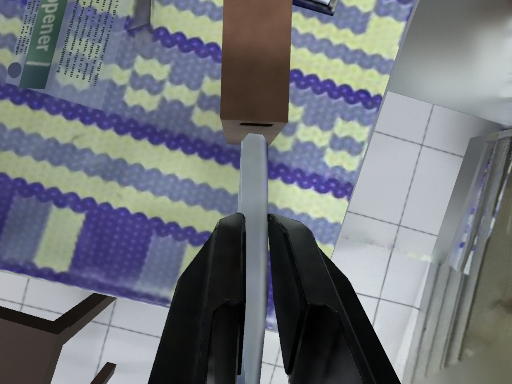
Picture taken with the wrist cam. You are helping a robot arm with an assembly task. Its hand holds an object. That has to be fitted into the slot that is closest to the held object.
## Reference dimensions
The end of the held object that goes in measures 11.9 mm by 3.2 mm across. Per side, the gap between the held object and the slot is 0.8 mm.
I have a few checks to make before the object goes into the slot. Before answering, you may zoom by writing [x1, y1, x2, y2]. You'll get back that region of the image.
[190, 100, 340, 250]
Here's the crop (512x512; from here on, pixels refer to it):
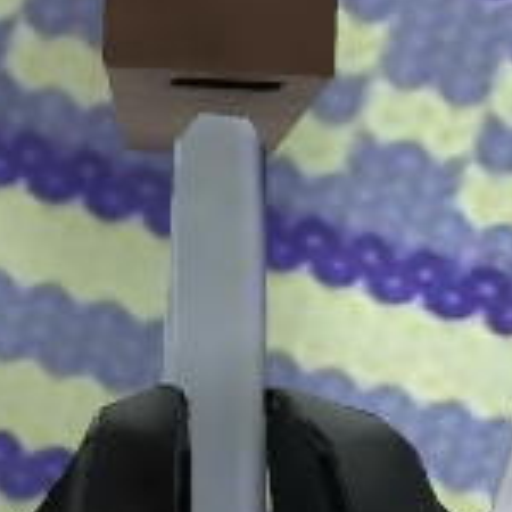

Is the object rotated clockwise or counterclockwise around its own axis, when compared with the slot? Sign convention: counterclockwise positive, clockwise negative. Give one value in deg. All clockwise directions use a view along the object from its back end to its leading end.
-12

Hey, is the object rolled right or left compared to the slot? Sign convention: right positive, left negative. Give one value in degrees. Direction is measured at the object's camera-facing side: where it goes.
12

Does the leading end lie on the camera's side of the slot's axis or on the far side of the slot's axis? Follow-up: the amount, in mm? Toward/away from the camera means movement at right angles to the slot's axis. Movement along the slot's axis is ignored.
3 mm to the far side

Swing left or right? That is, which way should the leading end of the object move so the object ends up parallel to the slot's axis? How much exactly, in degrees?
0°

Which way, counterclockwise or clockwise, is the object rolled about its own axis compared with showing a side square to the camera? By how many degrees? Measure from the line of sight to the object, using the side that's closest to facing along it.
15° clockwise

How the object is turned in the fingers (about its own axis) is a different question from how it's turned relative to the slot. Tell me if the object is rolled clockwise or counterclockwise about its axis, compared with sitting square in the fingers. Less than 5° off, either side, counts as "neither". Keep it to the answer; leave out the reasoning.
clockwise

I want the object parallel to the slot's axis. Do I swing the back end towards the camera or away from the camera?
away

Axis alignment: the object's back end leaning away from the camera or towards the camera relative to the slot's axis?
towards

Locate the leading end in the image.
x=222, y=117

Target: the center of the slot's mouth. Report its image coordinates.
x=226, y=84

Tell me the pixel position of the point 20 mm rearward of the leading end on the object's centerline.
x=217, y=283

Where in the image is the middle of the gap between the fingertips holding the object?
x=225, y=403

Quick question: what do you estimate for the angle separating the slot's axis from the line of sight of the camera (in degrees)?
77

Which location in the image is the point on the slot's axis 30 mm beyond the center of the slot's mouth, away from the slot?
x=218, y=343

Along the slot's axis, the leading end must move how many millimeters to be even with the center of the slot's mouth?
3 mm

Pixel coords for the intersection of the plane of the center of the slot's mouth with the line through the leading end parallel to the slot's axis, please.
x=223, y=91

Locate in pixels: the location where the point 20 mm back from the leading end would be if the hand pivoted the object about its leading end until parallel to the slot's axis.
x=216, y=284
